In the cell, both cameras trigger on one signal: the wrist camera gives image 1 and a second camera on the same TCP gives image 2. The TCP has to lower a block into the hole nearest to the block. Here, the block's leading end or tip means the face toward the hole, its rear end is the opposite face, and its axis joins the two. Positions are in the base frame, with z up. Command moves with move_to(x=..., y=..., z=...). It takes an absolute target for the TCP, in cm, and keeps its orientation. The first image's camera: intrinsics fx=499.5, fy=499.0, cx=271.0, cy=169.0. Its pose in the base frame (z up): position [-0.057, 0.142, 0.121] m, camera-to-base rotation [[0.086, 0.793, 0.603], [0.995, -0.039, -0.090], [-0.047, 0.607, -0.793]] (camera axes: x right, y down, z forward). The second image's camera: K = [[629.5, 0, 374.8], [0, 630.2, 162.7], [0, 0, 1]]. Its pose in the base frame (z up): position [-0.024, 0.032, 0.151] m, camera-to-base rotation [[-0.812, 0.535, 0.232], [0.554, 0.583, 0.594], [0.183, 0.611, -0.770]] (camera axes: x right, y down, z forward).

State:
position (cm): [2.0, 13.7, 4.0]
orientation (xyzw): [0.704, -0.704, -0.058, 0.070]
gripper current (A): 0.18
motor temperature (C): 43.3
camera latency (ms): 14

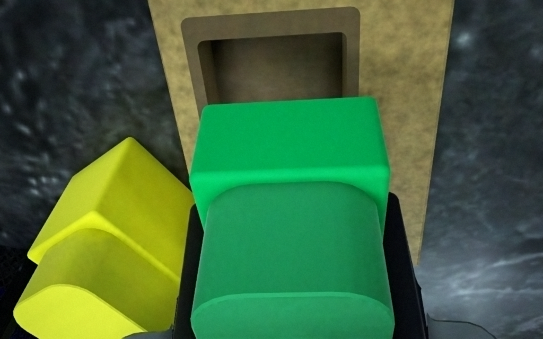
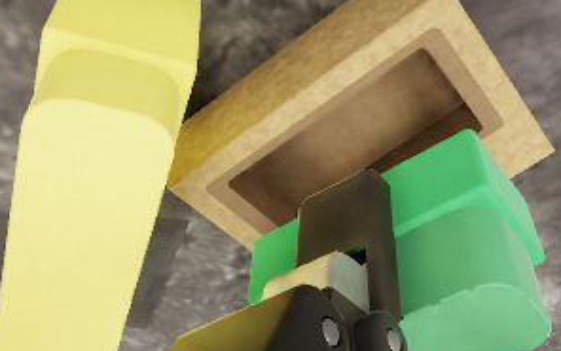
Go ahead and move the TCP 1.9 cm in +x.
move_to(x=3.9, y=13.7, z=4.0)
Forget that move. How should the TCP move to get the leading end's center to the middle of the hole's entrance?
move_to(x=2.2, y=13.3, z=1.5)
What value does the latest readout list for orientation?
[0.704, -0.704, -0.058, 0.070]
